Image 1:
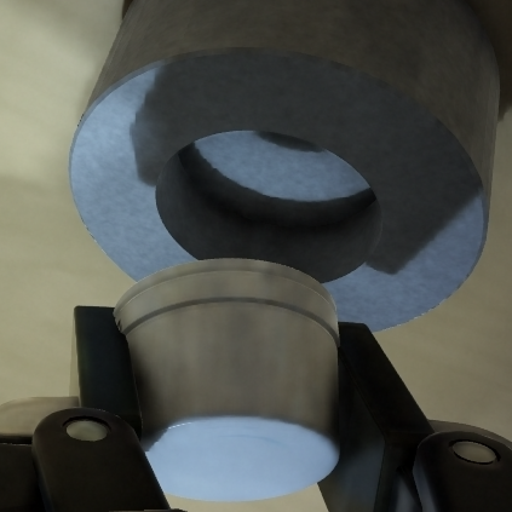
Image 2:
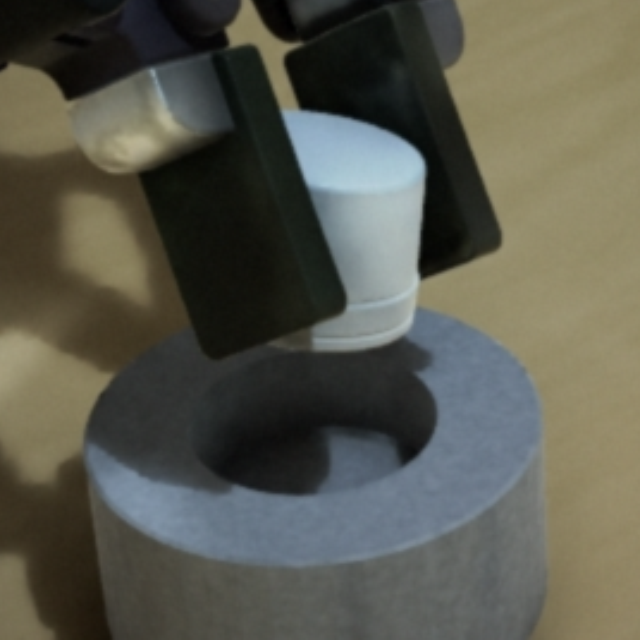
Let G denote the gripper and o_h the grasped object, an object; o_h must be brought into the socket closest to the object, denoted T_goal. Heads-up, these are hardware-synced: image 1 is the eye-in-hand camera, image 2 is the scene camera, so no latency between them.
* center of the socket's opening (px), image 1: (265, 214)
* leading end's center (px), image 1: (222, 317)
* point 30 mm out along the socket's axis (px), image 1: (226, 365)
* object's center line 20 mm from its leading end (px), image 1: (229, 442)
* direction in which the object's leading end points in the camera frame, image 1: [0.04, -0.83, 0.56]
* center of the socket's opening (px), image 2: (312, 419)
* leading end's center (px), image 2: (295, 302)
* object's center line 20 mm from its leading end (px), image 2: (317, 168)
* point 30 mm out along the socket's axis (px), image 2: (296, 241)
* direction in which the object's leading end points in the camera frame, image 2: [-0.16, 0.91, 0.38]
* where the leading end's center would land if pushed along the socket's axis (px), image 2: (307, 429)
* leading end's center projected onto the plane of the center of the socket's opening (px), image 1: (250, 213)

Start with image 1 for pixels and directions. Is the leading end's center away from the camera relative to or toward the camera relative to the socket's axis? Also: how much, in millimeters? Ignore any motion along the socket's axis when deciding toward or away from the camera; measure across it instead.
away, 1 mm

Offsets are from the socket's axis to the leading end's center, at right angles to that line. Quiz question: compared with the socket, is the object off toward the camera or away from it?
Away from it

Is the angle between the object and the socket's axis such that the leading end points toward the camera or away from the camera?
toward

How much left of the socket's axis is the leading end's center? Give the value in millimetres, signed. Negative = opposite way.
2

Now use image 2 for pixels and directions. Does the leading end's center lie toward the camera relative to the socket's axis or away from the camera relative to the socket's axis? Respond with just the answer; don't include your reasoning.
toward

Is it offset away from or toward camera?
Toward
